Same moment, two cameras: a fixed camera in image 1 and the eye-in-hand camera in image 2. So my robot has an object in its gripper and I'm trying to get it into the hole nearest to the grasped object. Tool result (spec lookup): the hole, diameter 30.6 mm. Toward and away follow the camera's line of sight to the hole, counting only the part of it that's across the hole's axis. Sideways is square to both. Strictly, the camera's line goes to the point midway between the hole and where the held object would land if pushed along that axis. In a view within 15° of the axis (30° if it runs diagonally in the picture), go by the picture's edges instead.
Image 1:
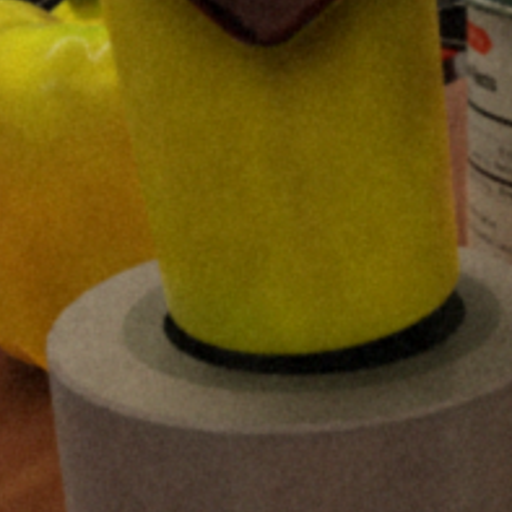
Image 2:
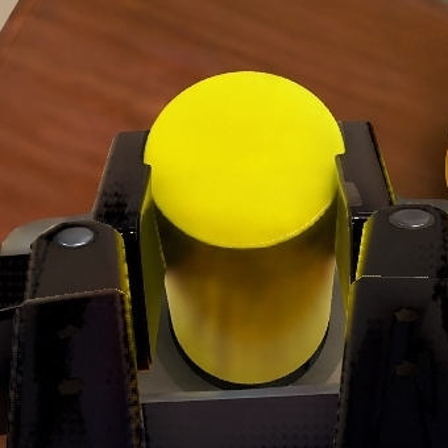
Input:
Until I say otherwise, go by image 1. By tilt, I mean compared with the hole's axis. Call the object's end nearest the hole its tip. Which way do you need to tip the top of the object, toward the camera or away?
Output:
away
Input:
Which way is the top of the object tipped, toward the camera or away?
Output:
toward
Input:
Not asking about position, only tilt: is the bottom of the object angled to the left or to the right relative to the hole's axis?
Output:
Right
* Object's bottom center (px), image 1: (319, 282)
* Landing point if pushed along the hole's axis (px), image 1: (320, 312)
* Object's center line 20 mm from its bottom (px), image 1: (291, 107)
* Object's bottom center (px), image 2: (250, 305)
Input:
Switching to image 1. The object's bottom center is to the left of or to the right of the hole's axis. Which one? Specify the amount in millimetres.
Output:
0.0 mm
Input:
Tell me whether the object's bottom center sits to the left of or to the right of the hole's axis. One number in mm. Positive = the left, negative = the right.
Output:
0.0
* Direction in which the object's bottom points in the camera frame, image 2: [0.01, 0.59, 0.81]
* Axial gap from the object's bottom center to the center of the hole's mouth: 3.6 mm
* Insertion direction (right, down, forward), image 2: [-0.12, 0.53, 0.84]
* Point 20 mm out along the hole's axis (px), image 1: (313, 133)
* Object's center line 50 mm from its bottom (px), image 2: (244, 180)
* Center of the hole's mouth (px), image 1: (320, 312)
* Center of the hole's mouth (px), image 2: (249, 311)
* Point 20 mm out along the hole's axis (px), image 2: (261, 276)
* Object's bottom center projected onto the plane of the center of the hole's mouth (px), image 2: (248, 311)
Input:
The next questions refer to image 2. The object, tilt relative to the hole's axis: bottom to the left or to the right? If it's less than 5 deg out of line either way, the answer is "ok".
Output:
Right
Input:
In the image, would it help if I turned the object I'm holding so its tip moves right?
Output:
No
